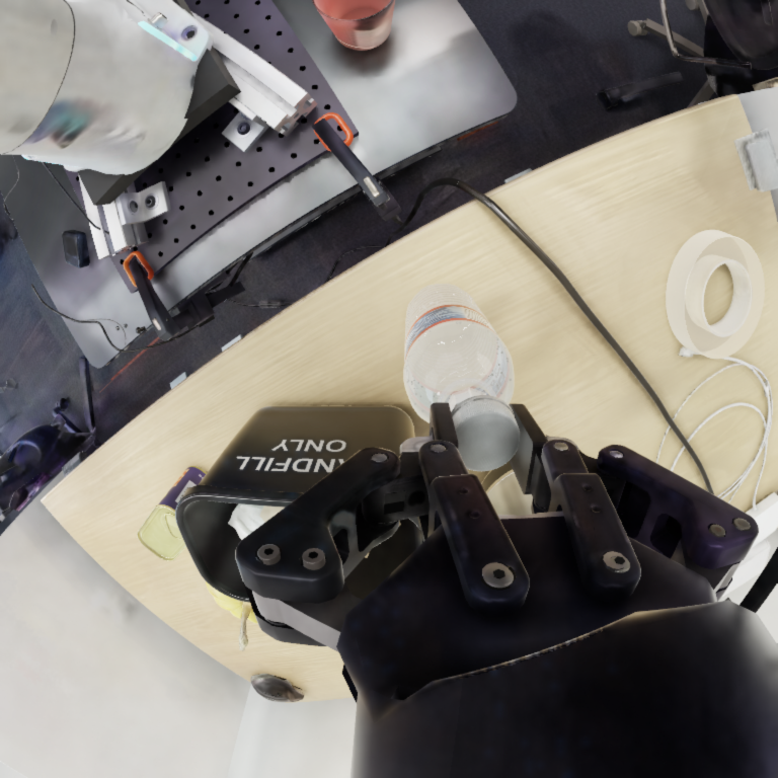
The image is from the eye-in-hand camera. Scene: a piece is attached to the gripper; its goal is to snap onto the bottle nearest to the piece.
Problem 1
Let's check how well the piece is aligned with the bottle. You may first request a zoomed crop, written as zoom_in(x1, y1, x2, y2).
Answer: zoom_in(400, 310, 550, 460)
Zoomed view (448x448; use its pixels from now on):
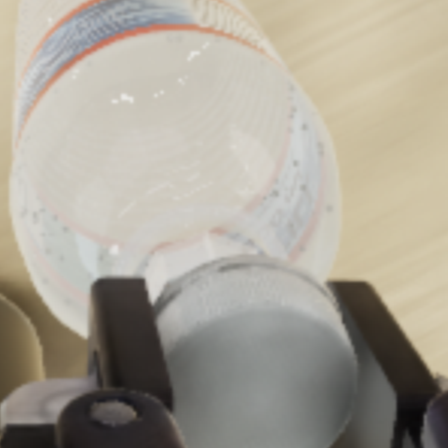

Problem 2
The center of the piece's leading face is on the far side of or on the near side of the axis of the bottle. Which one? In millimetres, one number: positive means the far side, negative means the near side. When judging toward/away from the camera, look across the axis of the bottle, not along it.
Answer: -10.6
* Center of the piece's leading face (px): (240, 350)
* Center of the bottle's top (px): (210, 320)
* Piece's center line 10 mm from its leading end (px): (253, 389)
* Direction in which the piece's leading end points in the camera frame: [0.04, -0.42, 0.91]
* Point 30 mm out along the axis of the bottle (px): (239, 426)
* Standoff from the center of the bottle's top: 28.1 mm
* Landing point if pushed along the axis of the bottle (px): (212, 258)
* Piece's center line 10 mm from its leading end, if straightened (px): (252, 389)
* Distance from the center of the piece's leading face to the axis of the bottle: 11.0 mm
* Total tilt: 0°
